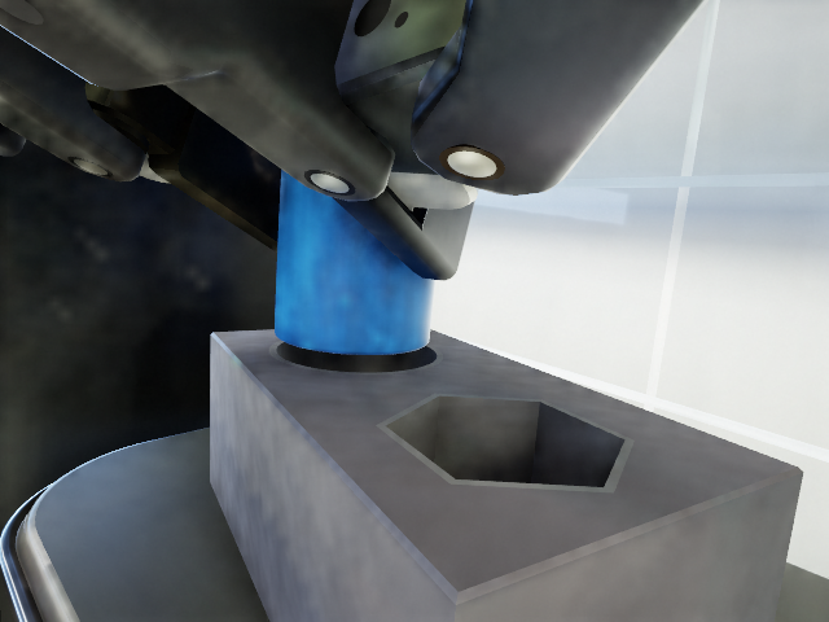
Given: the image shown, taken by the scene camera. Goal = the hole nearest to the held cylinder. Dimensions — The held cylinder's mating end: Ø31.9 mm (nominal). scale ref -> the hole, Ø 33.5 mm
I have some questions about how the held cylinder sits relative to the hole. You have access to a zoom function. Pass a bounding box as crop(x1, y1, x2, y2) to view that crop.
crop(180, 100, 550, 470)
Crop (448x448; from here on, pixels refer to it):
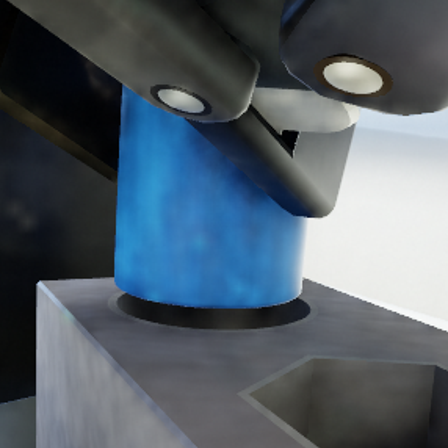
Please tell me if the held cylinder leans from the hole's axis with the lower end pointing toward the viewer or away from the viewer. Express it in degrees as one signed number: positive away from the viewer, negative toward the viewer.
0
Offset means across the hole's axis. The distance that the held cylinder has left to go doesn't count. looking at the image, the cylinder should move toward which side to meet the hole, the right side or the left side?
the right side
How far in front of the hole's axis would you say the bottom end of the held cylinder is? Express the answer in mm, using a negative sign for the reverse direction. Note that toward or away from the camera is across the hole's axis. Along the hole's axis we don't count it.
2
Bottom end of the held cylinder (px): (209, 287)
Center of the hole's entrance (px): (215, 303)
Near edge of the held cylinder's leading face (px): (207, 310)
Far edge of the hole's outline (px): (215, 282)
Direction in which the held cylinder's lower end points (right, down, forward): [-0.08, 0.98, 0.16]
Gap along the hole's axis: 3 mm
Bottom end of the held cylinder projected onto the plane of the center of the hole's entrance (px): (208, 305)
